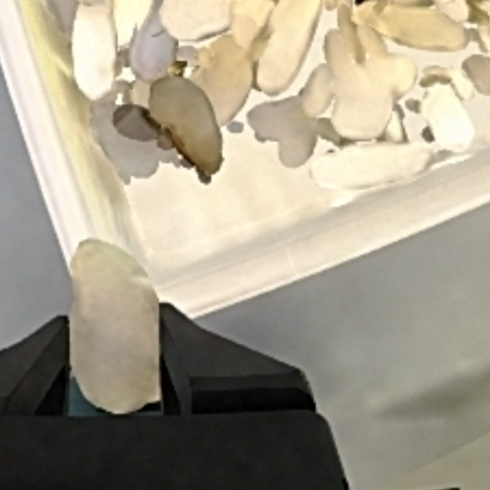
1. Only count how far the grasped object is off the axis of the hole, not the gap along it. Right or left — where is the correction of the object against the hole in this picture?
Right
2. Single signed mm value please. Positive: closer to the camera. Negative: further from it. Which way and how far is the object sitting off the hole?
2.4
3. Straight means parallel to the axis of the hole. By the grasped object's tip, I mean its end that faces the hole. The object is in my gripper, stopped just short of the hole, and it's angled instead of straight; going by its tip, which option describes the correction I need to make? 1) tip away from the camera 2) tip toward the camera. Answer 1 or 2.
1
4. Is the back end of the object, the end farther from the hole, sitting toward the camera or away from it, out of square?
Away from it
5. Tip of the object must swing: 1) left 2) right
2
